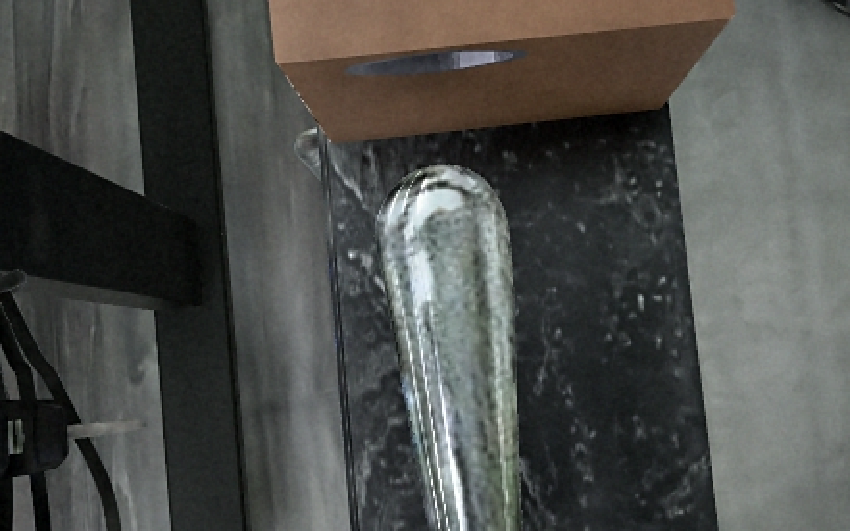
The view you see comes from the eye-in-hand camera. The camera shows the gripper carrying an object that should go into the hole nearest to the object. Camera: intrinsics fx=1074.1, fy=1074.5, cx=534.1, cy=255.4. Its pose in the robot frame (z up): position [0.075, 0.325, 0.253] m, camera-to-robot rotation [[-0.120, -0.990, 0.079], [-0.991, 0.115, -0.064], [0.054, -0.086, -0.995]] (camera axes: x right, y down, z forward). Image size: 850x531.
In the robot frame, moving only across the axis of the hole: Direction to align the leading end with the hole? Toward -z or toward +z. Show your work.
Move to the right ≈ 2.0 mm, along [0.00, -1.00, -0.01]
Move further from the camera ≈ 7.7 mm, along [0.00, 0.01, -1.00]
z: 2.0 × -0.01 + 7.7 × -1.0 = -7.7 mm
Answer: -z

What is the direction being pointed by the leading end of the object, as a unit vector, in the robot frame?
[0.97, -0.01, -0.26]

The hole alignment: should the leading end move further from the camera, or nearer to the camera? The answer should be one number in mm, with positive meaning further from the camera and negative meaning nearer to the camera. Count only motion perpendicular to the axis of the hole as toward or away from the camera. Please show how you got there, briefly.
Leading end at (437, 167), hole at (436, 62)
Gap along the axis ≈ 20.4 mm
Pushed straight in, it lands at (424, 51)
Its miss has a component of 11.9 px nearer to the camera
Scale that way ≈ 1.54 px/mm
Offset = 11.9 / 1.54 = 7.7 mm
Answer: 7.7

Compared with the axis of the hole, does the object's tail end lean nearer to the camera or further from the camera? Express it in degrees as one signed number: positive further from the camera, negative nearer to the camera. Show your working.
If it were straight, the object would be seen about 80° from end-on
It's seen about 65° from end-on
Its tail end leans 80 - 65 = 15° nearer to the camera, so its leading end points further from the camera
Answer: -15

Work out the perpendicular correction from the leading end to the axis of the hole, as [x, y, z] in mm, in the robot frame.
[0.0, -1.9, -7.7]

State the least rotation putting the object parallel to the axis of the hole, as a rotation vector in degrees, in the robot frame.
[0, -15, 0]
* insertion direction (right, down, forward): [-0.12, -0.99, 0.08]
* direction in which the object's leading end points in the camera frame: [-0.12, -0.94, 0.33]
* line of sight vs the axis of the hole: 75°
